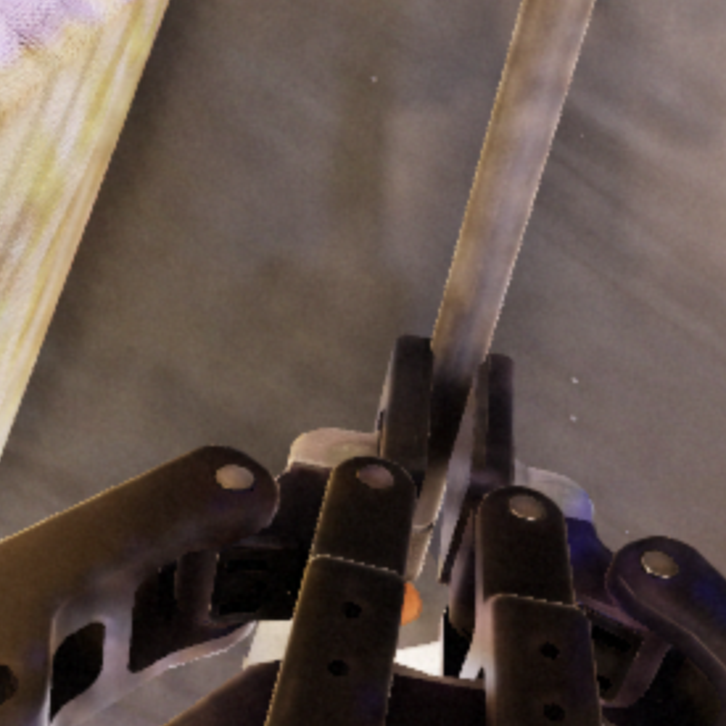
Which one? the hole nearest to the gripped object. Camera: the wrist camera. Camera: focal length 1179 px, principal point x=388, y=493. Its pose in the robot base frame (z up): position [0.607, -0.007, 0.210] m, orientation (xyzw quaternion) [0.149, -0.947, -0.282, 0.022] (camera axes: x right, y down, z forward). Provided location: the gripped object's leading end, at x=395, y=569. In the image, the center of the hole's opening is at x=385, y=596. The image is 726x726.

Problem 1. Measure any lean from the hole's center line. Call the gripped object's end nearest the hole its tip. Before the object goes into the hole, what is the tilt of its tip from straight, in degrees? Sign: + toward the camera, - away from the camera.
+2.8°
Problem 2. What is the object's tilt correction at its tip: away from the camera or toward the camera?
The tip needs 2.8° away from the camera.
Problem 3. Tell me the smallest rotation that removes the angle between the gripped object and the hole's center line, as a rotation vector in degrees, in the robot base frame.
[-4, -1, -5]
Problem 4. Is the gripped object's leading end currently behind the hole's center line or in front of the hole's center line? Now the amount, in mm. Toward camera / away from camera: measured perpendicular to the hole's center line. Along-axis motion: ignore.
4.8 mm behind
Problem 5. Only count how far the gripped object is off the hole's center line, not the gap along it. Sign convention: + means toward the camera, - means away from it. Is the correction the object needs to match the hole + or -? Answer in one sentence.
The correction is +.
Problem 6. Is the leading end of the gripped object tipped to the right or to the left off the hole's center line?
Right
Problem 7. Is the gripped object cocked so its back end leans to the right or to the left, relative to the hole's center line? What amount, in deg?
6.1° left
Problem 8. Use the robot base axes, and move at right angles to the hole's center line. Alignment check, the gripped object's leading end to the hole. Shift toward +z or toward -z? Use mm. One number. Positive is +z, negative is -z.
4.7
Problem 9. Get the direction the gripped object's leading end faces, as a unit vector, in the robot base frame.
[-0.09, 0.99, -0.13]
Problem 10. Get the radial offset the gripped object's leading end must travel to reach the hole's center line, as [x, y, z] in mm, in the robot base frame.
[0.7, 1.0, 4.7]
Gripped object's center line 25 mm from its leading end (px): x=424, y=469
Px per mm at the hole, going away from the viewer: 4.0
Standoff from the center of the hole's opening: 2.7 mm
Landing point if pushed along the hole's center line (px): x=391, y=578
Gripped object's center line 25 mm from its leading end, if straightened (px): x=436, y=479
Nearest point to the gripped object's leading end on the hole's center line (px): x=389, y=587
